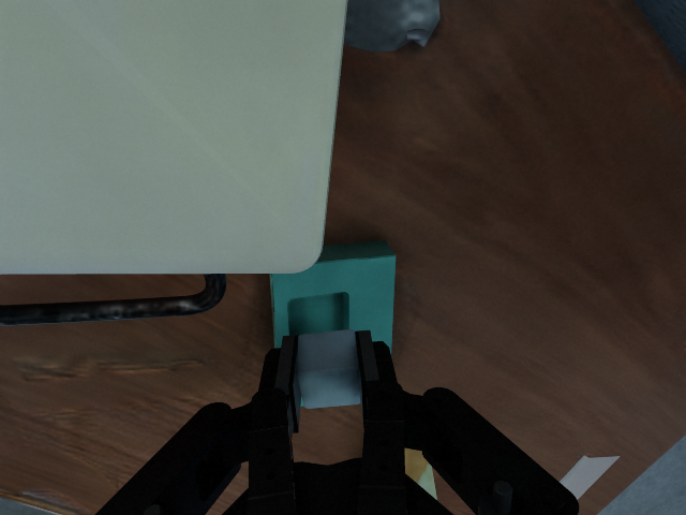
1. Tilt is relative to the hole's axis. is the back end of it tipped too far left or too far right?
left

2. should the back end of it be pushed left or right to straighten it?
right

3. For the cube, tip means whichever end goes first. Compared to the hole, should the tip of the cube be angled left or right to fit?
Left.

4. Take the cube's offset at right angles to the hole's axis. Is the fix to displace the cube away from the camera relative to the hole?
Yes

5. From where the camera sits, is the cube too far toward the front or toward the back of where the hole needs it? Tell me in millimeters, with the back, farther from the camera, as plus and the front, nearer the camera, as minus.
-3.0 mm

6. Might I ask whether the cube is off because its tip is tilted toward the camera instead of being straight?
Yes

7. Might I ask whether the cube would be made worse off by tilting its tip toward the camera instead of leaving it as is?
Yes

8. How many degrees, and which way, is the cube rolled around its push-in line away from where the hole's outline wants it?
5.4° counterclockwise.

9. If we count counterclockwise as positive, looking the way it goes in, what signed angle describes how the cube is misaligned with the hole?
5.4°
